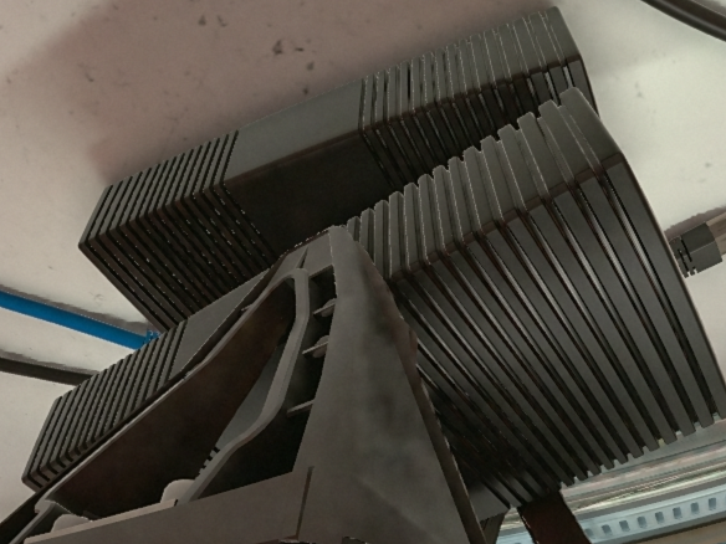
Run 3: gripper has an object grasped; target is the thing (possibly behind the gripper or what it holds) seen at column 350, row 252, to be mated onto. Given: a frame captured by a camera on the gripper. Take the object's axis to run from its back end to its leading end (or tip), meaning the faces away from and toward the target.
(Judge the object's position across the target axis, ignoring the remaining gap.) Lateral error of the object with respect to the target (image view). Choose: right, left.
Right
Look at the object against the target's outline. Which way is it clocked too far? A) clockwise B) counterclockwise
B
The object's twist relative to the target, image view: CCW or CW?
CCW
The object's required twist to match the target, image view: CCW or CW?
CW
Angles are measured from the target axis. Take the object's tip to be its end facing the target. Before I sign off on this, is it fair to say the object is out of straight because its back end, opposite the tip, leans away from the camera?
No
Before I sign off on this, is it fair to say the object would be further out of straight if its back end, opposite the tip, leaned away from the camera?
No
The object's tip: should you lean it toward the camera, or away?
toward
